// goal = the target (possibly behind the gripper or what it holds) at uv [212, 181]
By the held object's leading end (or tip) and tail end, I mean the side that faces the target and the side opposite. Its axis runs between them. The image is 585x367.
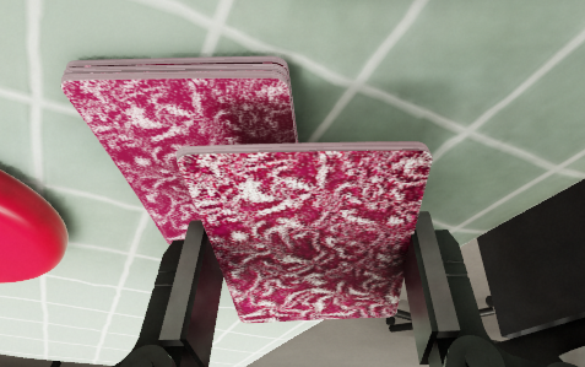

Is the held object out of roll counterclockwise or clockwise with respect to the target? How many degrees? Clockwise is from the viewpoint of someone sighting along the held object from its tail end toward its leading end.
0 degrees
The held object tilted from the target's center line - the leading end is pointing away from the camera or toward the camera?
Away
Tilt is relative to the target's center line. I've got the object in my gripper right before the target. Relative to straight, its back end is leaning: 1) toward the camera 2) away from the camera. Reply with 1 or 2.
1
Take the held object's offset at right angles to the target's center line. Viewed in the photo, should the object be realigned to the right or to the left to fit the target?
Left
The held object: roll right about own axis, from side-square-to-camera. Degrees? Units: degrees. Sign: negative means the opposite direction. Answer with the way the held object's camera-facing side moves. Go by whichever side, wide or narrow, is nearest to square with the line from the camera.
-3
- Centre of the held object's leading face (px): [310, 246]
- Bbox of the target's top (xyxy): [51, 72, 309, 244]
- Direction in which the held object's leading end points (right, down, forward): [0.00, -0.72, 0.70]
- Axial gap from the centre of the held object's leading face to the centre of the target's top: 21 mm
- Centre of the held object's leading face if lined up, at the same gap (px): [200, 239]
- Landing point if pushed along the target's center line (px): [312, 188]
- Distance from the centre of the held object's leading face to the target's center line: 33 mm
